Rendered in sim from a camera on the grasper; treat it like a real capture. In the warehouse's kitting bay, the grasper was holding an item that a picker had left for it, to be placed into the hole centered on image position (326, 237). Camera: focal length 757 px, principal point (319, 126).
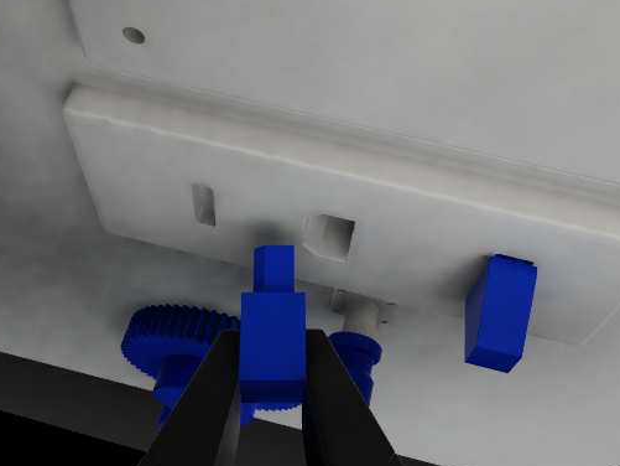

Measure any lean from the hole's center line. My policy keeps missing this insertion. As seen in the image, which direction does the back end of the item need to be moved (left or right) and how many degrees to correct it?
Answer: Left, 14.4 degrees

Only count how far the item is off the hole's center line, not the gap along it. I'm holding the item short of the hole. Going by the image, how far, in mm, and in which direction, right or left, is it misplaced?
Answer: 10 mm, left

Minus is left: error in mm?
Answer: -10 mm

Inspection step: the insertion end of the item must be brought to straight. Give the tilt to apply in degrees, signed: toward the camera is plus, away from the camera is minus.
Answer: -4.5°
